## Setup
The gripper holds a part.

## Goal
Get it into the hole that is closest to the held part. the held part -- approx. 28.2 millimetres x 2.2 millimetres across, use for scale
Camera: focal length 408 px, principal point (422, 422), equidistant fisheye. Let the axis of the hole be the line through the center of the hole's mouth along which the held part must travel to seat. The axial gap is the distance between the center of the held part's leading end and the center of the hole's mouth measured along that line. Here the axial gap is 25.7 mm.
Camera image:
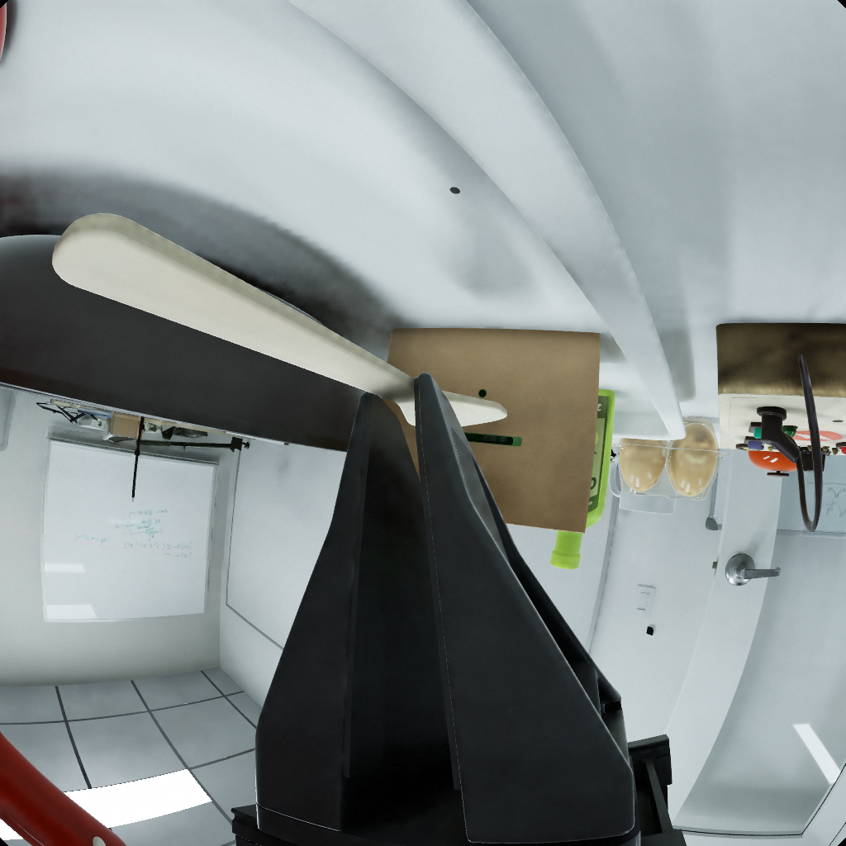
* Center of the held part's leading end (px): (470, 422)
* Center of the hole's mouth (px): (477, 437)
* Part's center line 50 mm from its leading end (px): (419, 398)
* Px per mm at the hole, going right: 2.4
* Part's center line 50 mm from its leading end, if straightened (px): (418, 392)
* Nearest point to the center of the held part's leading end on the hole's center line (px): (461, 430)
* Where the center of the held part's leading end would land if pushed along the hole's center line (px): (485, 430)

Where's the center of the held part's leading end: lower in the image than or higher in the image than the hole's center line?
Higher

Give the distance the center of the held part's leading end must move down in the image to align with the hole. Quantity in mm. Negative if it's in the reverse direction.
2.7

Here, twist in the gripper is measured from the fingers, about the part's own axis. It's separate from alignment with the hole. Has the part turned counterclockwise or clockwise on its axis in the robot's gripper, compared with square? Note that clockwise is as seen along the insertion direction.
Clockwise

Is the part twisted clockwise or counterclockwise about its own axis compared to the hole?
Counterclockwise

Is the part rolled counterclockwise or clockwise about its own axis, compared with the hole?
Counterclockwise

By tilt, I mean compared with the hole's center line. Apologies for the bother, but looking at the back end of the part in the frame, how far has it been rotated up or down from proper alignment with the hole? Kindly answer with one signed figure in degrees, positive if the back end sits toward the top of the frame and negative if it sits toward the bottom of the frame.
-2°

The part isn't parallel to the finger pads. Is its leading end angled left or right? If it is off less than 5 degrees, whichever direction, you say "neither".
neither
